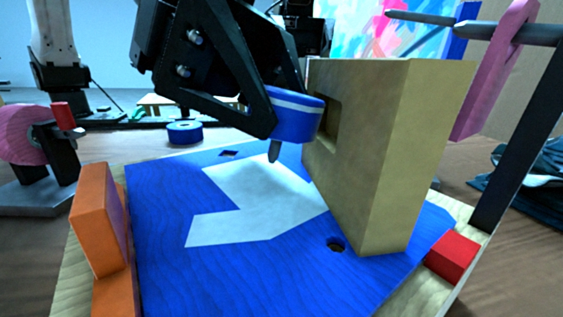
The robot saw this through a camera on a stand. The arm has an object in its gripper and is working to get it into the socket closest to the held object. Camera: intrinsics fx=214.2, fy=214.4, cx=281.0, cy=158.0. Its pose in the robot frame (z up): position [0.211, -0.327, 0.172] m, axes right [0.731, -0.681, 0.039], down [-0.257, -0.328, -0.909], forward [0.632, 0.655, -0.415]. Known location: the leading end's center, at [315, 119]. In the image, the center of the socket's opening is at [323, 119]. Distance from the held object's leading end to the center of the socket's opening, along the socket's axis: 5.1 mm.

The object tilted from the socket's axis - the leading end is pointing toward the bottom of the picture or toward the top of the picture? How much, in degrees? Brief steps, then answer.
Leading end at [315, 119]
30 mm back along its center line: [271, 109]
If it were straight, that would be at [270, 120]
The difference has a component of 10.4 px toward the top of the picture
At about 1.63 px/mm, that's 10.4 / 1.63 = 6.4 mm
Its rear end leans asin(6.4 / 30) = 12° that way, so its leading end points toward the bottom of the picture
Answer: Down, 12°
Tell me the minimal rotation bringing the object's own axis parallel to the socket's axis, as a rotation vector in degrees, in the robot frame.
[-6, -10, 3]
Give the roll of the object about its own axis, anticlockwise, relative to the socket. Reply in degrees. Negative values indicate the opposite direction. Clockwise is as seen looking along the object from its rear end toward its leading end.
3
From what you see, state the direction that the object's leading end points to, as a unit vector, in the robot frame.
[0.80, -0.57, -0.21]
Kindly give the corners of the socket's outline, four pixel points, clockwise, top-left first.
[313, 90], [342, 102], [334, 155], [309, 130]
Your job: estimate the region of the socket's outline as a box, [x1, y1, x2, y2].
[309, 90, 342, 155]
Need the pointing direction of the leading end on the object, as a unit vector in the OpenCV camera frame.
[0.96, 0.17, 0.22]
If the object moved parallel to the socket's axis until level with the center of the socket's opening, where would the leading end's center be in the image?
[323, 119]
